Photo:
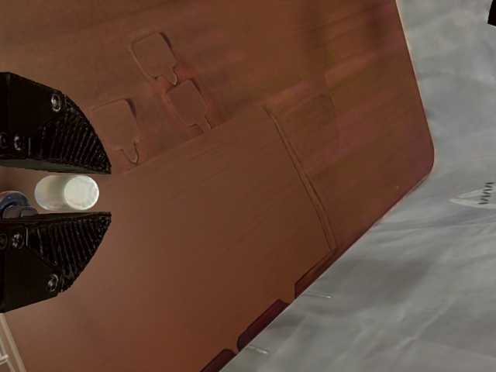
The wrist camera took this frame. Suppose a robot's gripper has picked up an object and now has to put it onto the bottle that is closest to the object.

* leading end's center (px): (53, 192)
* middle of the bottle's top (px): (27, 217)
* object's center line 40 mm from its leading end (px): (78, 192)
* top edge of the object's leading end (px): (53, 175)
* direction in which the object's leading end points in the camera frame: [-0.63, 0.01, 0.78]
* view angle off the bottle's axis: 12°
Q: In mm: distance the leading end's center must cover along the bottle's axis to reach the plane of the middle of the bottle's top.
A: Can't tell exactly from nearly end-on: about 44 to 73 mm. A side view would settle it.
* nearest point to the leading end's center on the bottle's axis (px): (53, 221)
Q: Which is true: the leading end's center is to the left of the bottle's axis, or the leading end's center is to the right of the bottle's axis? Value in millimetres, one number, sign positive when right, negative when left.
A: 0
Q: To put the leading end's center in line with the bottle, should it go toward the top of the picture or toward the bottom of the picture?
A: down
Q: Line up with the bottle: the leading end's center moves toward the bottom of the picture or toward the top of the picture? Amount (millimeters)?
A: down, 14 mm
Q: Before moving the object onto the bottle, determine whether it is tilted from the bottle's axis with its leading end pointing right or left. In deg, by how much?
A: 0°
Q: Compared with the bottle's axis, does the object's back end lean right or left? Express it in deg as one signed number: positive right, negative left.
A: 0
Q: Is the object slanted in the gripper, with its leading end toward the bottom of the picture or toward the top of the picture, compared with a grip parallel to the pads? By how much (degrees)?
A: 0°
